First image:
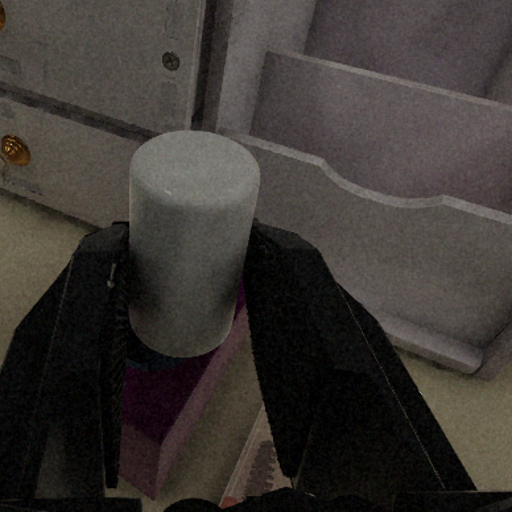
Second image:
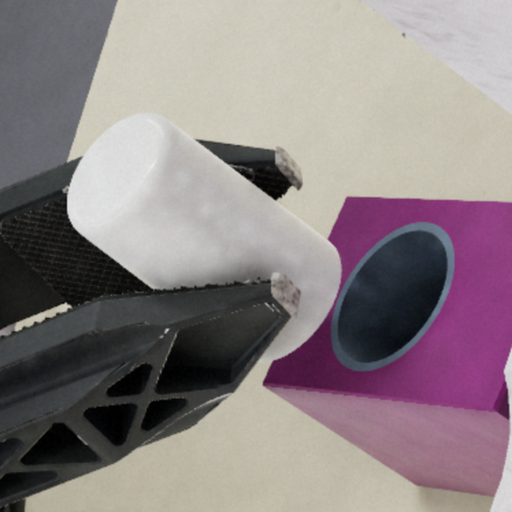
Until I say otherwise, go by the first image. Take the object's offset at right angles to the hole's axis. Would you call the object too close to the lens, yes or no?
Yes

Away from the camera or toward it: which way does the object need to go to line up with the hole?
away

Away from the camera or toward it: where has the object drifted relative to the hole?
Toward it

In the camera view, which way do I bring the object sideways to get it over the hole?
To the left

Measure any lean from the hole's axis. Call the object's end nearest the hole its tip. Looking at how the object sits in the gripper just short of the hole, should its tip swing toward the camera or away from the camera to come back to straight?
Its tip should swing 3° away from the camera.
